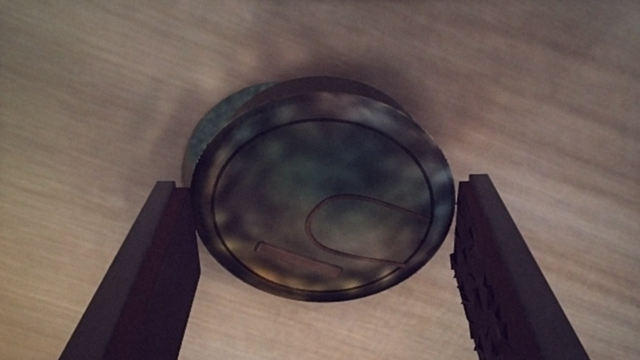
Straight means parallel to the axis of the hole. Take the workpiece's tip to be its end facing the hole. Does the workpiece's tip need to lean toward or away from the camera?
It needs to lean away from the camera.
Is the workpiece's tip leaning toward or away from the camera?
It's leaning toward the camera.
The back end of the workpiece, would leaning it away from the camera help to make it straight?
No
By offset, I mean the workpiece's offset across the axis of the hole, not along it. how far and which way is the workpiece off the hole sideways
7.8 mm right
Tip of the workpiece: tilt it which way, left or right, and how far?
5° to the left
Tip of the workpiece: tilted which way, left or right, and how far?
5° to the right
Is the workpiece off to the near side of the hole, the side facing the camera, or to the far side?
near
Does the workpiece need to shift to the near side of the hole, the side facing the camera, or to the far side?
far
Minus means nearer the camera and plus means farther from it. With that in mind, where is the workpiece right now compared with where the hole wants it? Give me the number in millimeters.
-7.0 mm
